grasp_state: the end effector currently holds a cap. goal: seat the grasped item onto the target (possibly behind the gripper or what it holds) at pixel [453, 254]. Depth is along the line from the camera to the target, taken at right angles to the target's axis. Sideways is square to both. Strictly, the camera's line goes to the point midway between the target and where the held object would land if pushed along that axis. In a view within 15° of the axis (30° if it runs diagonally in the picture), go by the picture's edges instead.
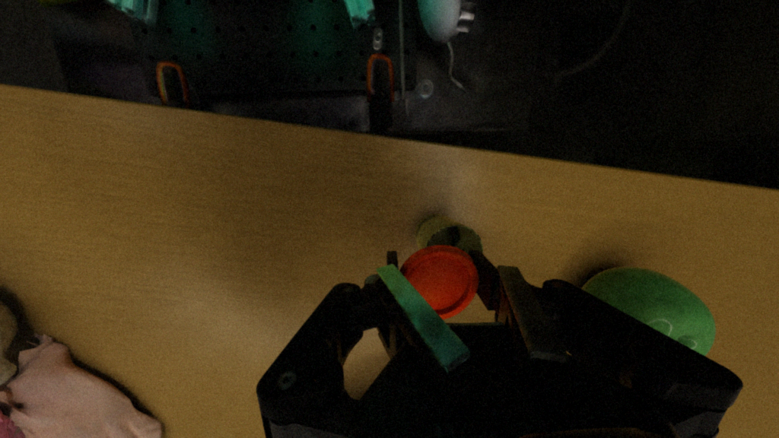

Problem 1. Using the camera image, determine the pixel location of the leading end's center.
[436, 281]
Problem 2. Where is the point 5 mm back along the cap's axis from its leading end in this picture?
[438, 285]
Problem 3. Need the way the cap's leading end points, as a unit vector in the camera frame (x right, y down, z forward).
[-0.05, -0.31, 0.95]
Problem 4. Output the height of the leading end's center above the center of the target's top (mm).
24.7 mm
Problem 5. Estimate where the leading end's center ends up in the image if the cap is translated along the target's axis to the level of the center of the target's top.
[429, 264]
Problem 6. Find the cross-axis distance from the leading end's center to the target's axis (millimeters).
19.4 mm
